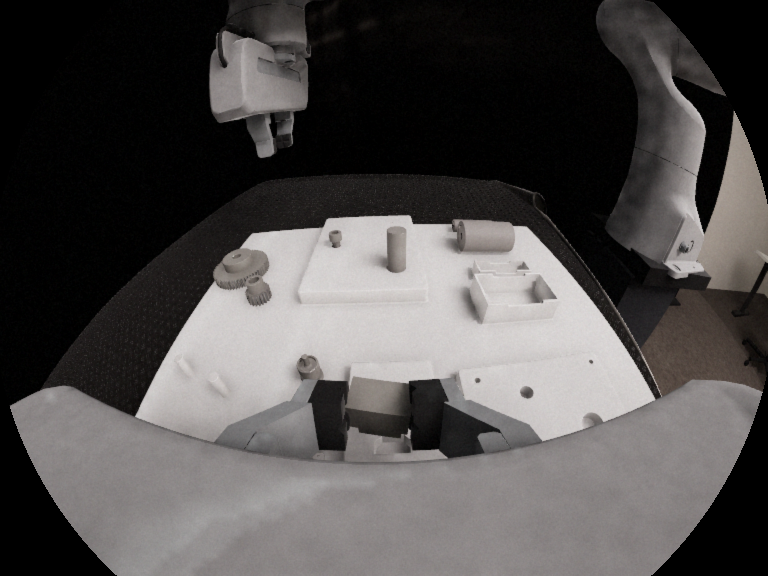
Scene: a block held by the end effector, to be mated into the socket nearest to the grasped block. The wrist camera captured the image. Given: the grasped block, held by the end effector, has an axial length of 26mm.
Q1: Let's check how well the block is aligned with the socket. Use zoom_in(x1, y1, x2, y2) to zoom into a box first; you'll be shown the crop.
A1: zoom_in(330, 370, 440, 480)
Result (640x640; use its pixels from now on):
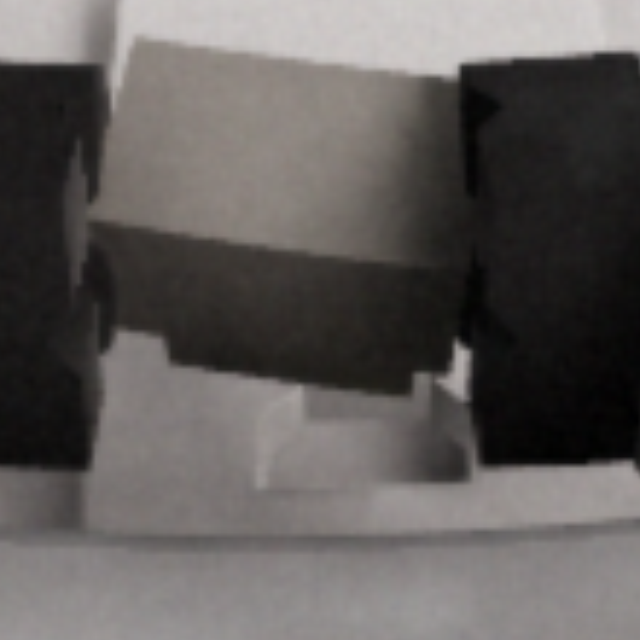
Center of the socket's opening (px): (368, 432)
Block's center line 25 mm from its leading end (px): (292, 158)
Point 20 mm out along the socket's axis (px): (369, 347)
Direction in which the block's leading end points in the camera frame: [0.01, 0.79, 0.61]
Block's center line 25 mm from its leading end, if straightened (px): (284, 157)
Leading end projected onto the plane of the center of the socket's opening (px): (311, 466)
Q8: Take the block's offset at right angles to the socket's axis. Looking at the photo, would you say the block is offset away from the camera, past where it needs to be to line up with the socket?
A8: No
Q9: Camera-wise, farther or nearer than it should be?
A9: Nearer
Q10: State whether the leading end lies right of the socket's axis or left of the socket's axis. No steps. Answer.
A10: Left
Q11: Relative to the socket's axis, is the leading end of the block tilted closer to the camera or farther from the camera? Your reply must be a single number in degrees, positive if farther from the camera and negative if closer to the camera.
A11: 0
